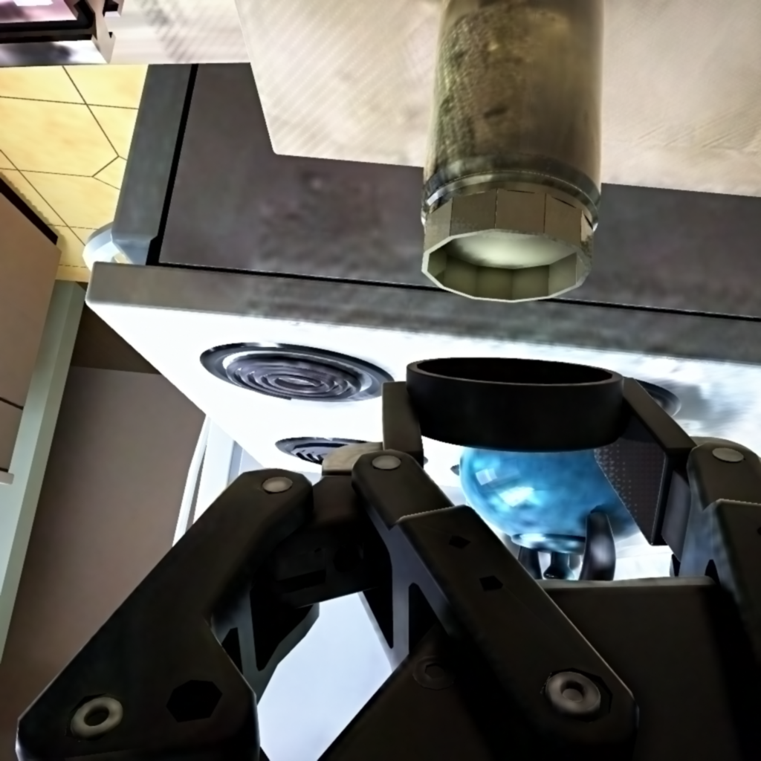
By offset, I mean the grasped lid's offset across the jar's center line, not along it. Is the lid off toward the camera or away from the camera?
toward the camera
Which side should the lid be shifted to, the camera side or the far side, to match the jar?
The far side, 8 mm.
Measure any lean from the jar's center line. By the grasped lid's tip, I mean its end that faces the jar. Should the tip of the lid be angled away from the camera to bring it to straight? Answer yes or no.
yes
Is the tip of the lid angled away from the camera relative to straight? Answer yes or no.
no
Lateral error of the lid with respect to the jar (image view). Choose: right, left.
Right
